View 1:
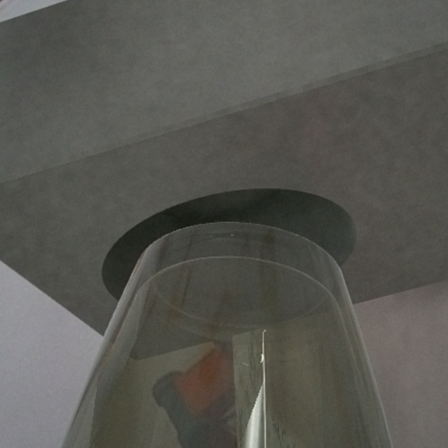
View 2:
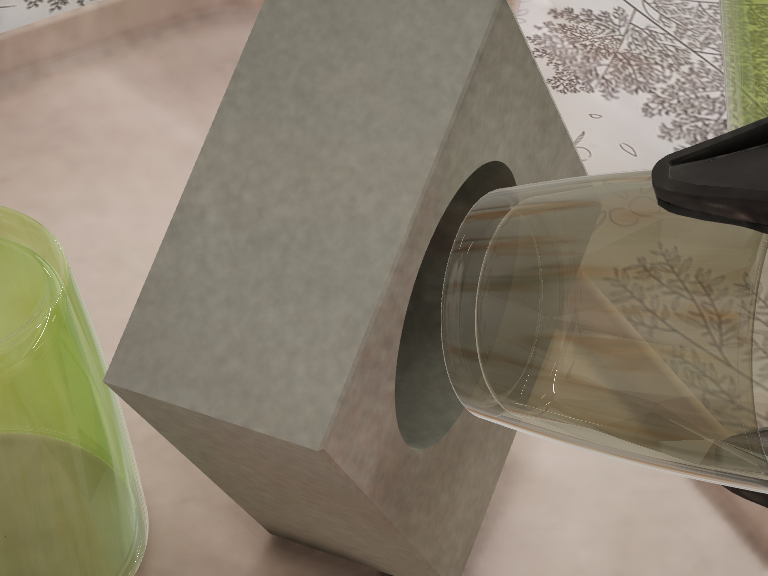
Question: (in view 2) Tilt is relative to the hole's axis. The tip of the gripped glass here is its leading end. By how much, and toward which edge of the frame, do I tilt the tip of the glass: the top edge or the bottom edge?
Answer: 11° toward the top edge
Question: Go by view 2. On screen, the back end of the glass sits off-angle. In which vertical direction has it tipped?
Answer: Up
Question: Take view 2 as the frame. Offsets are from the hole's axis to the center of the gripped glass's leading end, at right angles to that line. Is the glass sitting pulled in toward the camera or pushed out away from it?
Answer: Pushed out away from the camera, 2.2 mm.
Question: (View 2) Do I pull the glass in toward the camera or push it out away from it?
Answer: Pull it in toward the camera, 2.2 mm.
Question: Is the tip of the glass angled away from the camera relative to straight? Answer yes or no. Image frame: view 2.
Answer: yes
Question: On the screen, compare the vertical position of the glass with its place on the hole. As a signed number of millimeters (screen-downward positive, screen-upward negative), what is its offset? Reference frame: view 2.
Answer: -2.7 mm
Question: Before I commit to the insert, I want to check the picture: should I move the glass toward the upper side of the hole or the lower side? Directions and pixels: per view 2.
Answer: Move it toward the lower side in the picture.
